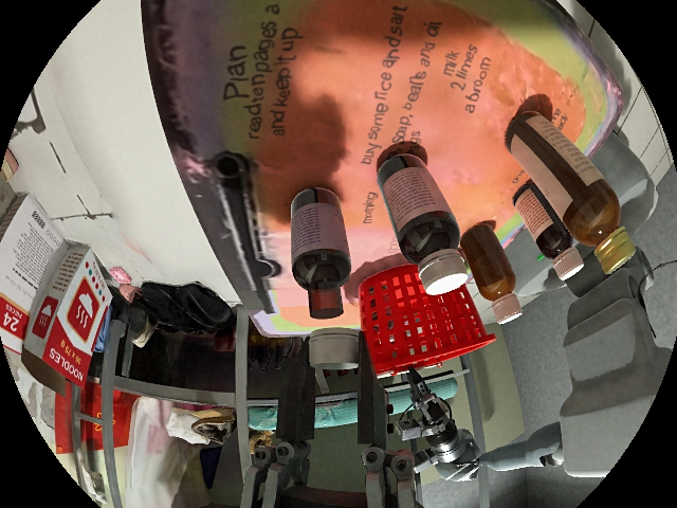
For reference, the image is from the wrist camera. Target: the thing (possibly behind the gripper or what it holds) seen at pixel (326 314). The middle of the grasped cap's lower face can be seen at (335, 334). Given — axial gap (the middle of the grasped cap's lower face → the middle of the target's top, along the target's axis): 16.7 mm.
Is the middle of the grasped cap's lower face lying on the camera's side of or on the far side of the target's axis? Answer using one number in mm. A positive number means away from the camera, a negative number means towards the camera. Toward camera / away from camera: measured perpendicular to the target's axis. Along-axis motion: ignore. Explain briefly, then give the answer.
Leading end at (335, 334), target at (326, 314)
Gap along the axis ≈ 16.7 mm
Pushed straight on, it lands at (332, 307)
Its miss has a component of 6.3 px towards the camera
Scale that way ≈ 0.54 px/mm
Offset = 6.3 / 0.54 = 11.7 mm
So: -11.7
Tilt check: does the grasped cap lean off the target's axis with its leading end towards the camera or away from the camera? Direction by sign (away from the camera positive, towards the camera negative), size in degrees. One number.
+2
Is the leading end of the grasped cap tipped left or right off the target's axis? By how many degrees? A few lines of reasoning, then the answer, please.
Leading end at (335, 334)
10 mm back along its center line: (336, 351)
If it were straight, that would be at (338, 351)
The difference has a component of 2.1 px left
At about 1.81 px/mm, that's 2.1 / 1.81 = 1.2 mm
Its tail end leans asin(1.2 / 10) = 7° that way, so its leading end points right
So: right, 7 degrees
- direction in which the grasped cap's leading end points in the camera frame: [-0.01, -0.82, 0.57]
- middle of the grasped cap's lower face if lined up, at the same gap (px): (329, 339)
